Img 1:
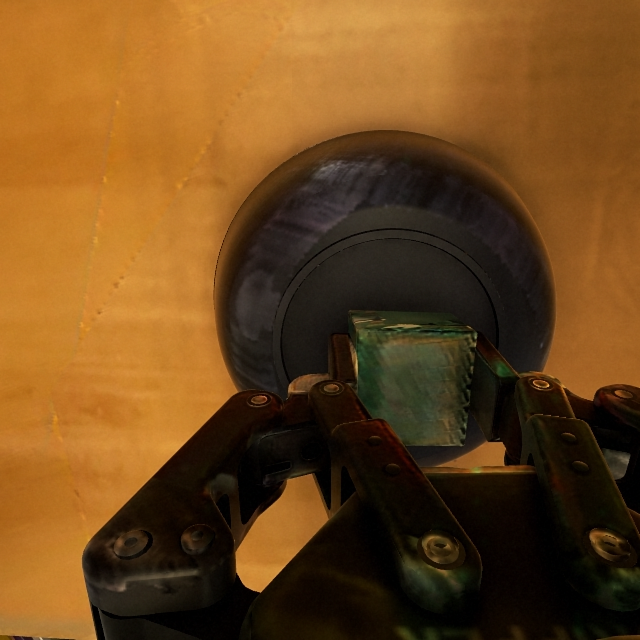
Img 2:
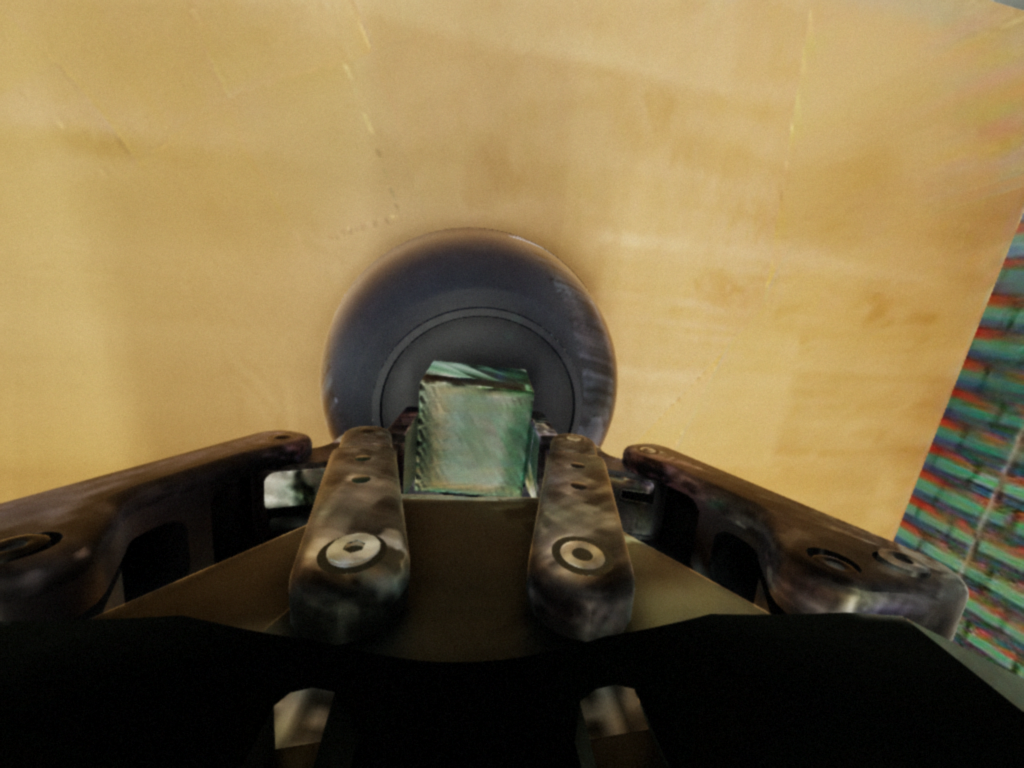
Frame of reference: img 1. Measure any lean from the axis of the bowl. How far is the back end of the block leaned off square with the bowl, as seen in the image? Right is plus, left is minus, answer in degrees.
5°

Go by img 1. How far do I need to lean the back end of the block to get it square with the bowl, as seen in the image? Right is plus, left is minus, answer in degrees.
-5°

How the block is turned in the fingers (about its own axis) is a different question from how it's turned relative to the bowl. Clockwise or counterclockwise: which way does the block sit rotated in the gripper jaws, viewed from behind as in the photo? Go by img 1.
Clockwise

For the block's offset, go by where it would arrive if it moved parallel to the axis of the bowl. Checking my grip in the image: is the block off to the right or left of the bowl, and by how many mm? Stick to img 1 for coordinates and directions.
Right, 3.0 mm

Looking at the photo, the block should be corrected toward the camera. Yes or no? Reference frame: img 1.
Yes

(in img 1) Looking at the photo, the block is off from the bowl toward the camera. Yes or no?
No

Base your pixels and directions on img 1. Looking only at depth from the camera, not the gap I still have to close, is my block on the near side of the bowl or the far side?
It's on the far side.
